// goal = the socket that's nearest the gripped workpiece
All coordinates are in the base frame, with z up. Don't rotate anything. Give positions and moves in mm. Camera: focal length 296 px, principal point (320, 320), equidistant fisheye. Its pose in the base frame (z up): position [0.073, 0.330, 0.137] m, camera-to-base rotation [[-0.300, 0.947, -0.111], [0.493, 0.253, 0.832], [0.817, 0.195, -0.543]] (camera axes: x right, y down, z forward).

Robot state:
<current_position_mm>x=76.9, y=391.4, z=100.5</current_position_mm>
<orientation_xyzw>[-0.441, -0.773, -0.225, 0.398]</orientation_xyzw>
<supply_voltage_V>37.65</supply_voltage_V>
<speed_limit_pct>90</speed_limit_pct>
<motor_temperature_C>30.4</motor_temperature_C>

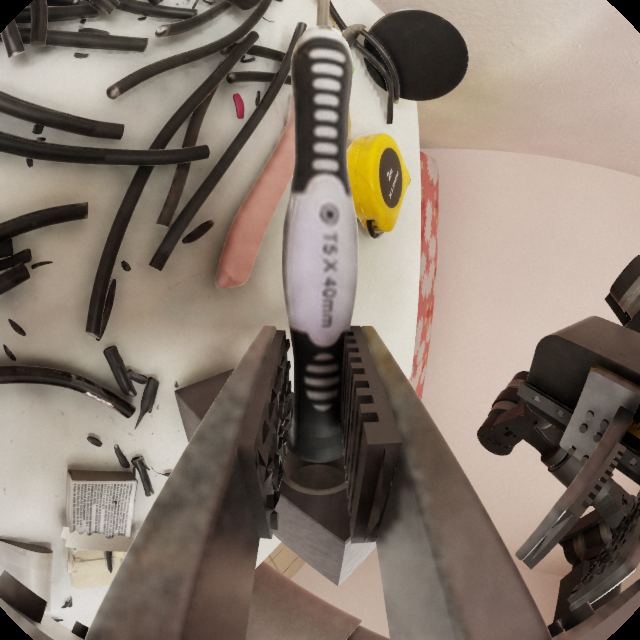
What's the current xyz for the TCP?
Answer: x=76.9, y=391.4, z=100.5

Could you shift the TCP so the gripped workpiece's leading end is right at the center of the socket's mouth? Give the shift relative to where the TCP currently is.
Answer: x=5.6, y=1.0, z=1.5
